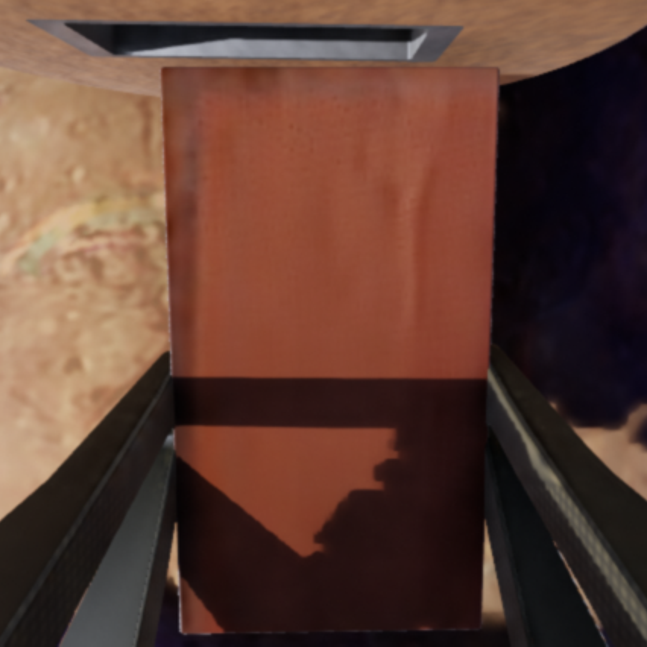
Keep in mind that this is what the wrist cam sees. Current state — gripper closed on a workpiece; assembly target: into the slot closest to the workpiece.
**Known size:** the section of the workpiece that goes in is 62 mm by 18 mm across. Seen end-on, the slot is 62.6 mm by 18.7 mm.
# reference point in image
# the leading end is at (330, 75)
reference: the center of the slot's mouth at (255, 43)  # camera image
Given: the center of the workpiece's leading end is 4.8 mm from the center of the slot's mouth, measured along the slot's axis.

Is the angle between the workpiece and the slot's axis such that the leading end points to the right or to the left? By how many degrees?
1° left
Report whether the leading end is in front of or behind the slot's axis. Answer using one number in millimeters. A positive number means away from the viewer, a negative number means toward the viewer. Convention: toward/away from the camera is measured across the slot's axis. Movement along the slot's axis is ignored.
3.3
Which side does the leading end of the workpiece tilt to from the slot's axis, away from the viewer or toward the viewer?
Toward
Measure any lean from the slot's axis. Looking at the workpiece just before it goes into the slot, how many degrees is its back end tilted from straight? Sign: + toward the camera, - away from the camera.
-3°
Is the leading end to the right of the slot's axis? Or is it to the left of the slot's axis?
Right
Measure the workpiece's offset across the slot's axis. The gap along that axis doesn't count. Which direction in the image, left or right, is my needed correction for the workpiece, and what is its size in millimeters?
Left, 14.6 mm
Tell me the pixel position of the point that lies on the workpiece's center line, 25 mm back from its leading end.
(330, 200)
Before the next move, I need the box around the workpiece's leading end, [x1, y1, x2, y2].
[158, 65, 501, 83]
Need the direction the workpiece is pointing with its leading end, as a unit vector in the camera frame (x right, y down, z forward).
[0.00, -1.00, -0.10]
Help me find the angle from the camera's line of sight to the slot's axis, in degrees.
73
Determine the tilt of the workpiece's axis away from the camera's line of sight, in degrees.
79
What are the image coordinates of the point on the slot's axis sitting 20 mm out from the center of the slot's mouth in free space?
(254, 149)
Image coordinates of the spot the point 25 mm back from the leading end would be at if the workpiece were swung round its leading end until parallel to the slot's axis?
(328, 200)
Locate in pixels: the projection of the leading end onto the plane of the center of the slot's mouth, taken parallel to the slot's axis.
(330, 51)
